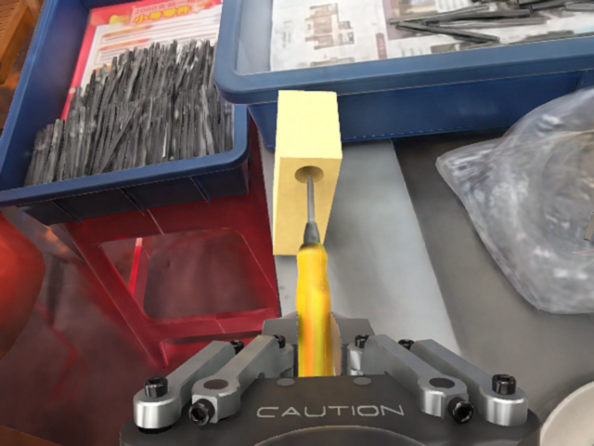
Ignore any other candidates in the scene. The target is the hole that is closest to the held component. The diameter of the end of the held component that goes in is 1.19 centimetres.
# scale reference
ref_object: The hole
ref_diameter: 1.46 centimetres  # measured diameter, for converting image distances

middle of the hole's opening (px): [309, 175]
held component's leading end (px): [310, 176]
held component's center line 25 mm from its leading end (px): [311, 221]
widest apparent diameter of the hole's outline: 29 px
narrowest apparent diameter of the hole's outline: 18 px
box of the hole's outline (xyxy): [294, 165, 324, 183]
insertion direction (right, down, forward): [-0.03, -0.84, 0.54]
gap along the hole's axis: 1.4 mm
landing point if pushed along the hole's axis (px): [309, 173]
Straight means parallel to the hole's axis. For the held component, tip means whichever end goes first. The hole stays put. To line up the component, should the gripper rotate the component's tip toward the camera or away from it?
Rotate the tip 6° away from the camera.
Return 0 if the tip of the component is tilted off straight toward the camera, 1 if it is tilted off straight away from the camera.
0
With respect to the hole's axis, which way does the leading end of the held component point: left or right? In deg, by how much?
1° right
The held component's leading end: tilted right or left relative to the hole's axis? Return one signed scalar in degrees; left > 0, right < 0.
-1
